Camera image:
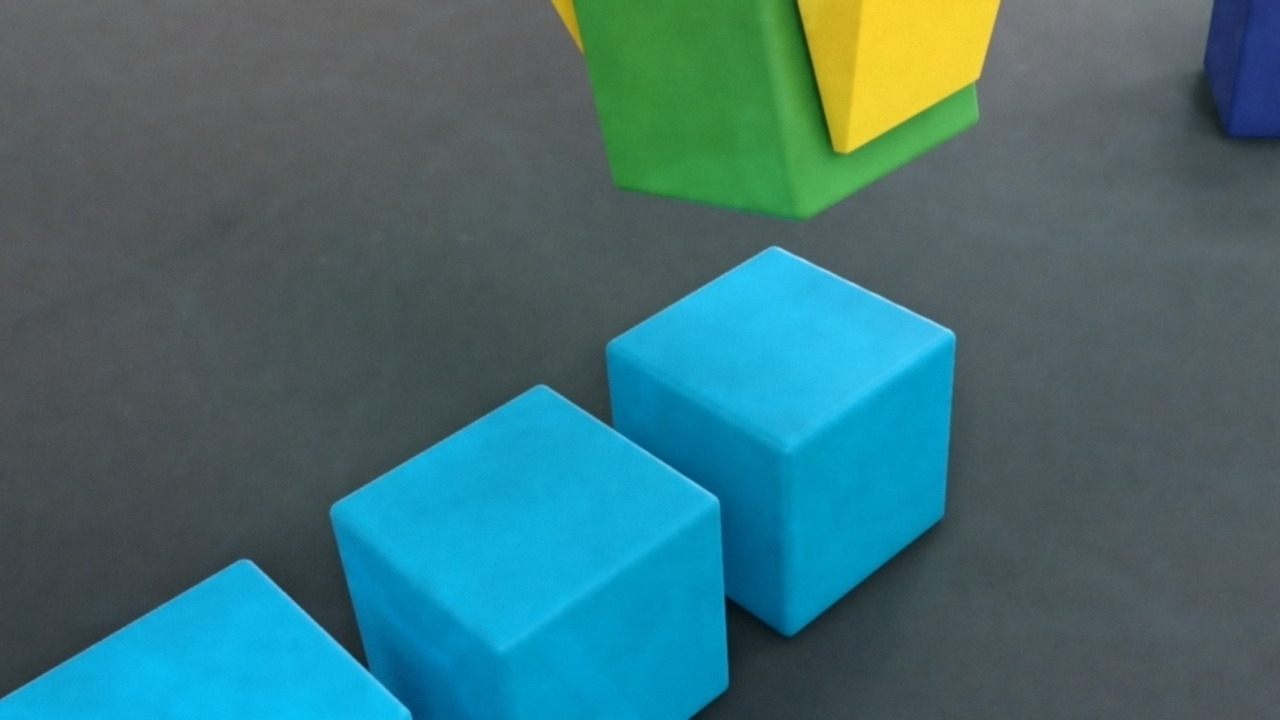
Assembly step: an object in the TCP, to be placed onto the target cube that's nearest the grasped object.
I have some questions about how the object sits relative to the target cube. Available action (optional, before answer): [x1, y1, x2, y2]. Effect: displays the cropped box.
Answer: [460, 0, 1140, 680]
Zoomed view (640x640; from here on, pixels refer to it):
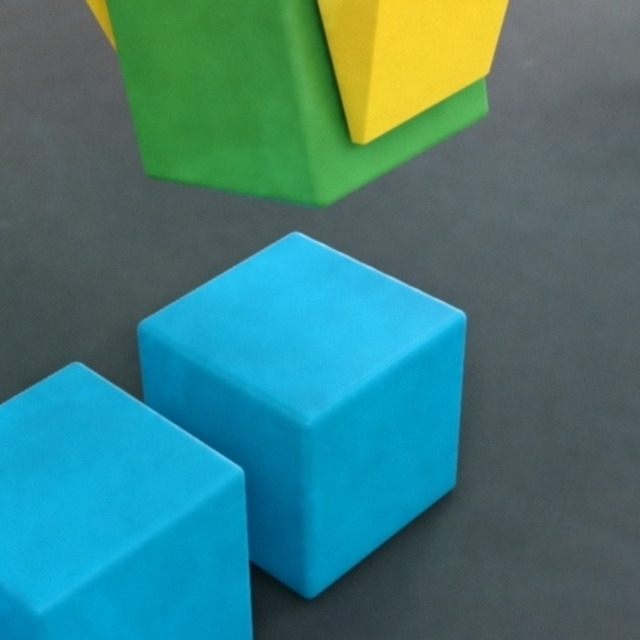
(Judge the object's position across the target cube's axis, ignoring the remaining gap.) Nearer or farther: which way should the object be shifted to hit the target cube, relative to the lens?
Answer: Nearer
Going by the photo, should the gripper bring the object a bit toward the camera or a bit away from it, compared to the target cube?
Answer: A bit toward the camera, 5.0 mm.
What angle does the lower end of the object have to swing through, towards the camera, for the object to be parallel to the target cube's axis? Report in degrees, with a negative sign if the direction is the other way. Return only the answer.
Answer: -10
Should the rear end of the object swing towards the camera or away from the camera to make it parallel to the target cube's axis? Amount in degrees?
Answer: towards, 10°
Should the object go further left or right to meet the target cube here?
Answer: left
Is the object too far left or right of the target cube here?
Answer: right
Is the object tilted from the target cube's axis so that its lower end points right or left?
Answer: right
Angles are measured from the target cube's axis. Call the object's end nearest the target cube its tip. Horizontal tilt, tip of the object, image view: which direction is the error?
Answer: Right
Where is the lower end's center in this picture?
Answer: (314, 148)
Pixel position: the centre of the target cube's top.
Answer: (300, 316)
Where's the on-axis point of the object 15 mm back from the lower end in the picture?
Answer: (293, 26)
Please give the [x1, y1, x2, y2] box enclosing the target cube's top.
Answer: [131, 226, 472, 426]
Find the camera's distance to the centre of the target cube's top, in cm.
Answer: 18.0 cm
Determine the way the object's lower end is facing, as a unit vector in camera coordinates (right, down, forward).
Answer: [0.21, 0.88, 0.42]
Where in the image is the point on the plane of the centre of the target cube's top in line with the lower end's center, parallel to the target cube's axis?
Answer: (316, 293)
